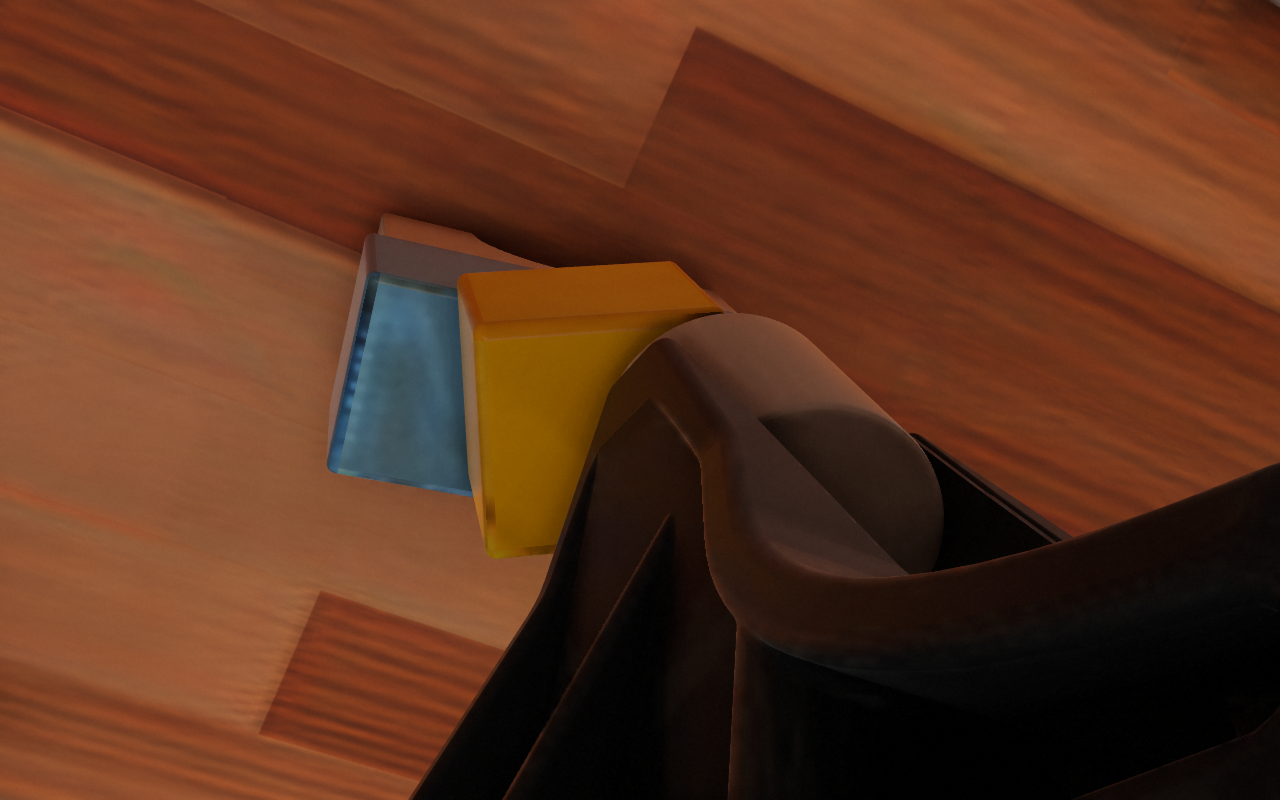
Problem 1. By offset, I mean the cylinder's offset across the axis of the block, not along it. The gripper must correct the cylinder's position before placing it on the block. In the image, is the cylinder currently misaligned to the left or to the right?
To the right
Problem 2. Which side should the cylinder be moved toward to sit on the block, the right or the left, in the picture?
left
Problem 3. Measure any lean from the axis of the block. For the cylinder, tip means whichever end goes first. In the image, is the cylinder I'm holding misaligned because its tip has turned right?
No
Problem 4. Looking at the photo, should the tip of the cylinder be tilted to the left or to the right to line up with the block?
To the right.
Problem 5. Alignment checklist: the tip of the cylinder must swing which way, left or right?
right
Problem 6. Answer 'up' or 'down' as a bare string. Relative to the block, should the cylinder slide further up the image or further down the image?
down
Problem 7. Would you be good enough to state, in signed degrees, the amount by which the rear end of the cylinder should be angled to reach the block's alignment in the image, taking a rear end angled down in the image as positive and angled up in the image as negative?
-3°
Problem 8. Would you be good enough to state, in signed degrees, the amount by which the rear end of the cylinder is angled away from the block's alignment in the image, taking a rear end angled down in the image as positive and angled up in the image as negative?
+3°
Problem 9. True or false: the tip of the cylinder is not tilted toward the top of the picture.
False
